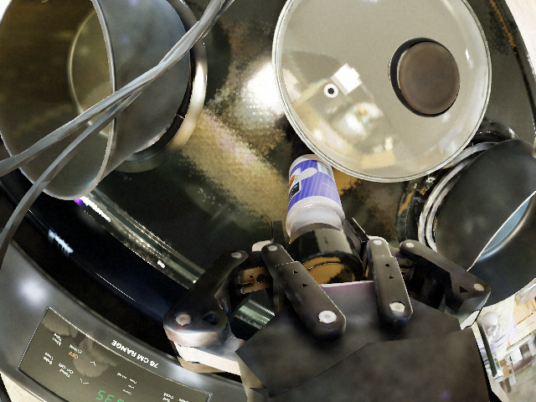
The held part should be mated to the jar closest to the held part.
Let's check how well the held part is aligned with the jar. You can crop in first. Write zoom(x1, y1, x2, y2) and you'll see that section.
zoom(260, 170, 400, 310)
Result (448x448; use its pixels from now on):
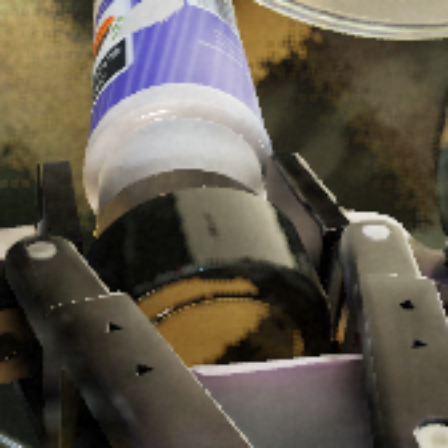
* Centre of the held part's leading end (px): (192, 281)
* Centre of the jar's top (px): (183, 239)
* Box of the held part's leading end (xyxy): [78, 186, 303, 360]
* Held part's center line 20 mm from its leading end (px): (212, 358)
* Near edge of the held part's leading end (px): (185, 188)
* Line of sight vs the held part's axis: 44°
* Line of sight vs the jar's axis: 45°
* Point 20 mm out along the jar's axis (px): (188, 310)
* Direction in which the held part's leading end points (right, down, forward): [0.00, -0.47, 0.88]

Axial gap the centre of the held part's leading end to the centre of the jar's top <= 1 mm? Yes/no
No
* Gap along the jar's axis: 18.5 mm
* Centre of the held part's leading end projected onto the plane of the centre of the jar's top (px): (188, 215)

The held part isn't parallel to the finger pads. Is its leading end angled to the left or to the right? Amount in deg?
0°

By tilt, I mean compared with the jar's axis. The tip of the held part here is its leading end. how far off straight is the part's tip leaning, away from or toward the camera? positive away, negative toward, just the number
+5°

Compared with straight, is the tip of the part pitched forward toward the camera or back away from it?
The tip is pitched back away from the camera.

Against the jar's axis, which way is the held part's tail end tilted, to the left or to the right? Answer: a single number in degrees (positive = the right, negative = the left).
7

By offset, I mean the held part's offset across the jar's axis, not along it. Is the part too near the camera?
Yes

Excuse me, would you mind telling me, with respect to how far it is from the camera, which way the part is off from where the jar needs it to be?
Too near the camera
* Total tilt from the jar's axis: 9°
